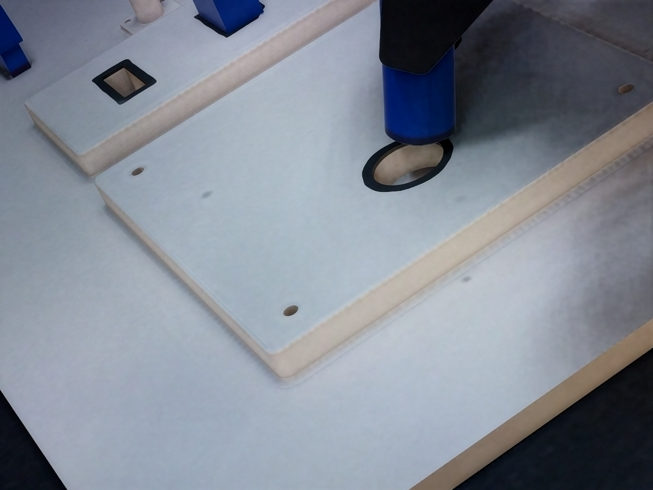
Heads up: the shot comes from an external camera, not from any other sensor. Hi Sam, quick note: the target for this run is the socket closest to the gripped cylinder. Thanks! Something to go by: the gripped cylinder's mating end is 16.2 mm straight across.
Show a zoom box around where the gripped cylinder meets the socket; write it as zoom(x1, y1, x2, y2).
zoom(330, 40, 540, 250)
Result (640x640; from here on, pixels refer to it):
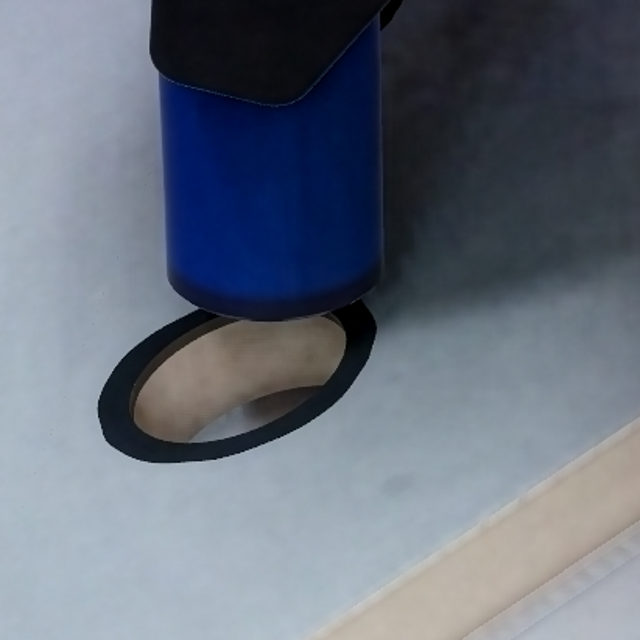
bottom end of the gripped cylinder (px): (275, 273)
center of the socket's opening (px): (237, 371)
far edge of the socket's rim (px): (215, 317)
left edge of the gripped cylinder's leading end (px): (168, 286)
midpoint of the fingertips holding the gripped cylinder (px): (240, 40)
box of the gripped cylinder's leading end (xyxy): [166, 223, 383, 324]
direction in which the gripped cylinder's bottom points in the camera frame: [0.06, 0.85, 0.53]
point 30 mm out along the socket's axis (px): (96, 39)
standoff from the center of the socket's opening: 4 mm
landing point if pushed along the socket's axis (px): (294, 320)
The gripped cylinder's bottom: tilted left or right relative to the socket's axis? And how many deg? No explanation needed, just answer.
left, 18.1°
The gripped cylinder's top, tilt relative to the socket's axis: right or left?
right
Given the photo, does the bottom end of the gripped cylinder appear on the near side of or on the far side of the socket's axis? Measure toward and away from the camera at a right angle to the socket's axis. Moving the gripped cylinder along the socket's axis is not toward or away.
far side
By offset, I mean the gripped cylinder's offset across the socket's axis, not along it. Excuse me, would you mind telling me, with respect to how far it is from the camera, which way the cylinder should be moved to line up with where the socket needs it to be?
Nearer the camera
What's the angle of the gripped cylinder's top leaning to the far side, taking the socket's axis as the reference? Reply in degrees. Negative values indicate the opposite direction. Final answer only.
0.2
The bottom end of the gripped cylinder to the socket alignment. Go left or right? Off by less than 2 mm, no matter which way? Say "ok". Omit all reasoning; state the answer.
left
